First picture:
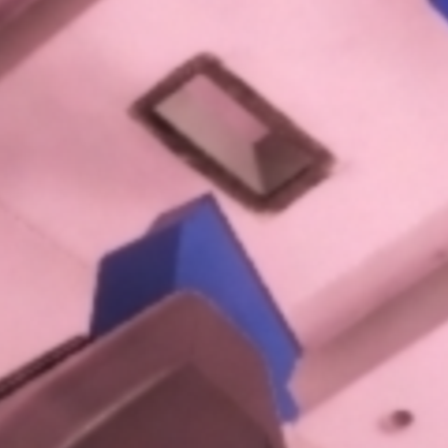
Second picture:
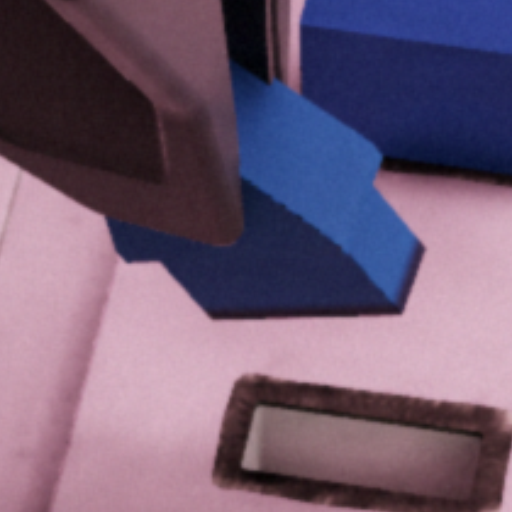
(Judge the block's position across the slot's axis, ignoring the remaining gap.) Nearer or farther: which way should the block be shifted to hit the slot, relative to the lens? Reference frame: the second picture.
Farther
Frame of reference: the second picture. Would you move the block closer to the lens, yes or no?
No
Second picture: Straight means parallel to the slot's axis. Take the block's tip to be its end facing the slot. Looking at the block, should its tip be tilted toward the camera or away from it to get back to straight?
away
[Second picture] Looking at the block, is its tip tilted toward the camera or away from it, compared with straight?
toward
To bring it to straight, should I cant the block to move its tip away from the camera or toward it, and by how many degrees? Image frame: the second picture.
Tip away from the camera, 2°
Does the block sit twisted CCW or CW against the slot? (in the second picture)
It sits twisted 9° CW.
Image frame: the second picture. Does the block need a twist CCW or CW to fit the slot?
It needs a 9° twist CCW.
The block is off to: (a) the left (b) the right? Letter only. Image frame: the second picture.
a
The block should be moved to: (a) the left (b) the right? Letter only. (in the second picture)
b
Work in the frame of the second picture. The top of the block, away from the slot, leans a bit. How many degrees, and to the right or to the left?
28° to the left
